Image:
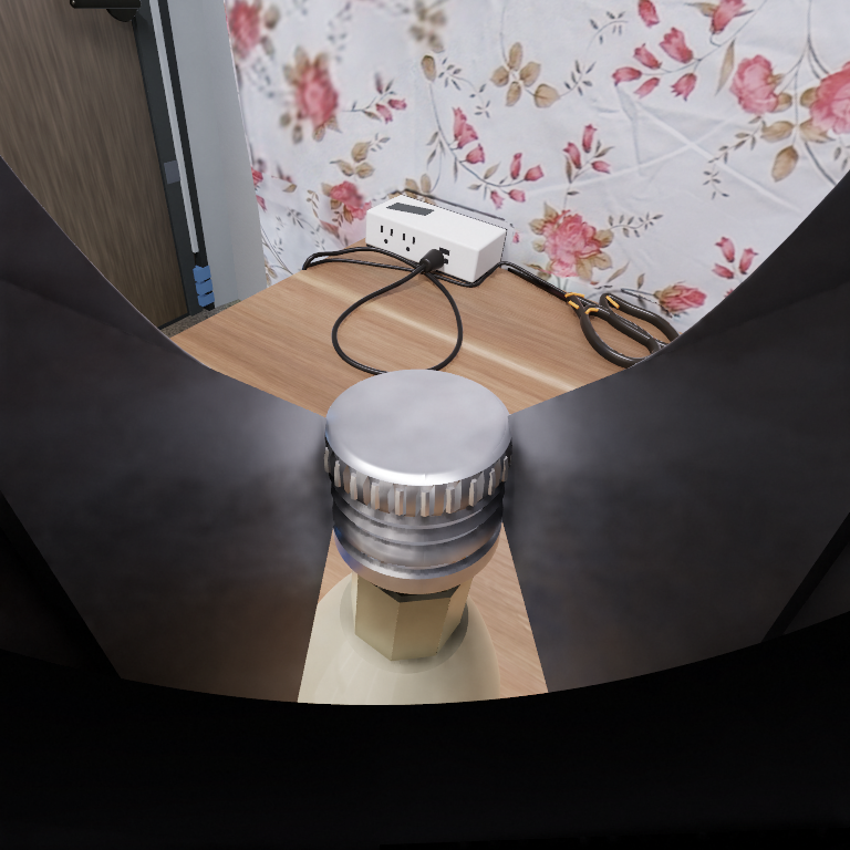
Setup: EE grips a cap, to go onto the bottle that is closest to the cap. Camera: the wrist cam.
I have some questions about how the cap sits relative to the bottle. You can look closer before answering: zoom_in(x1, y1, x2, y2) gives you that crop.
zoom_in(190, 330, 550, 690)
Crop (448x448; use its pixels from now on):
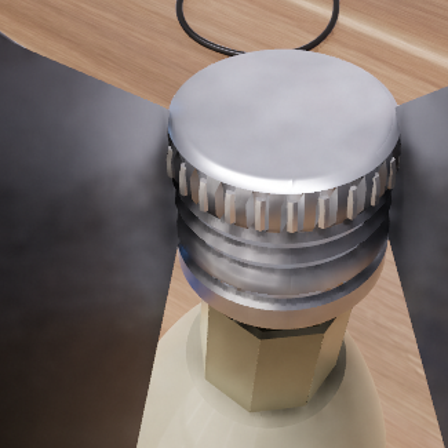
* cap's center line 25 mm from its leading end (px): [284, 127]
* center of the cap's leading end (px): [282, 247]
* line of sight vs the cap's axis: 41°
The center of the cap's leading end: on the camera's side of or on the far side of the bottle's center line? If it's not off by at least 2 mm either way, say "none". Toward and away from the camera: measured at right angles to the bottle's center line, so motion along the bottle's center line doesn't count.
camera's side
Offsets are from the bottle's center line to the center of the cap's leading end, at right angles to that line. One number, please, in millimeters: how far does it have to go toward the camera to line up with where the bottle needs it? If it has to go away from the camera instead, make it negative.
-3.5 mm
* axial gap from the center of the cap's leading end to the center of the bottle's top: 11.3 mm
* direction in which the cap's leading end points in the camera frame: [-0.02, 0.79, 0.62]
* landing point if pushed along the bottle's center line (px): [275, 287]
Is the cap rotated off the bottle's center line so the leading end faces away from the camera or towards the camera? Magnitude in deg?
towards, 3°
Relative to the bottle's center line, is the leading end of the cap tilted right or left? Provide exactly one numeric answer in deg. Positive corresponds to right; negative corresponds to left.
6
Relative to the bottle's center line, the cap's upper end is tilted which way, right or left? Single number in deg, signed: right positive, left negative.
-6
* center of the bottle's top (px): [279, 271]
